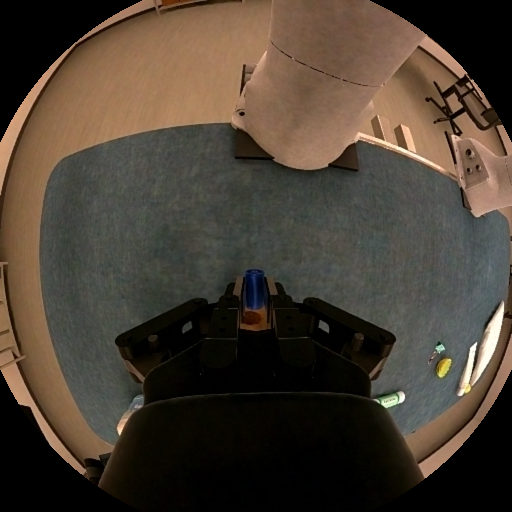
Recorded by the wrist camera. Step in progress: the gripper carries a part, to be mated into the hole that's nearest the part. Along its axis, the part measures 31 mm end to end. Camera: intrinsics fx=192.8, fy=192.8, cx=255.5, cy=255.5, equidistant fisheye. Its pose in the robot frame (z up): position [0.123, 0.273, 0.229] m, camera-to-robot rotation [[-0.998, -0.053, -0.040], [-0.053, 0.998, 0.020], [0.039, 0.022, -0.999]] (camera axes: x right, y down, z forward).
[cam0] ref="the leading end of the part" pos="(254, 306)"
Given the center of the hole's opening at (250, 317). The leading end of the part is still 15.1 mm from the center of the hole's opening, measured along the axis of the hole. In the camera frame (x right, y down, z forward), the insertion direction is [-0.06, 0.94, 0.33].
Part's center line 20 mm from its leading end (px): (254, 284)
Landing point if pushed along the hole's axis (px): (253, 319)
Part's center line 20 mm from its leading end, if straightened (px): (256, 285)
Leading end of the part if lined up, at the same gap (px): (251, 304)
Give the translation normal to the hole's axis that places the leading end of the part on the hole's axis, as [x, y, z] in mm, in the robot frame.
[3.2, -0.9, -2.7]
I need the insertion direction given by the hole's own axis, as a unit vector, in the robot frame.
[0.00, 0.95, -0.31]
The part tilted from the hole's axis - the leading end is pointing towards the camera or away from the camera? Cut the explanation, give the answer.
Towards
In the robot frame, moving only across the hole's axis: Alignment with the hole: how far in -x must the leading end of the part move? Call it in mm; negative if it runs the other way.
-3.2
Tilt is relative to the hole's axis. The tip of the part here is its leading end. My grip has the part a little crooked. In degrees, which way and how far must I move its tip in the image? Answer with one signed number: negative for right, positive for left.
3.9°
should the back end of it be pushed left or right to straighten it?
right
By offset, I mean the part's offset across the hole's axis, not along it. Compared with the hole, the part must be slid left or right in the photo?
Left
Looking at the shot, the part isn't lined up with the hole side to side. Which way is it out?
Right
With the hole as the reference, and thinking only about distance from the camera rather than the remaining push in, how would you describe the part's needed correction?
Further from the camera
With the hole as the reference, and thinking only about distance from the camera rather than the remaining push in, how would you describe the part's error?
Closer to the camera than the target
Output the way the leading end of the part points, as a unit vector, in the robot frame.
[-0.06, 0.98, -0.17]
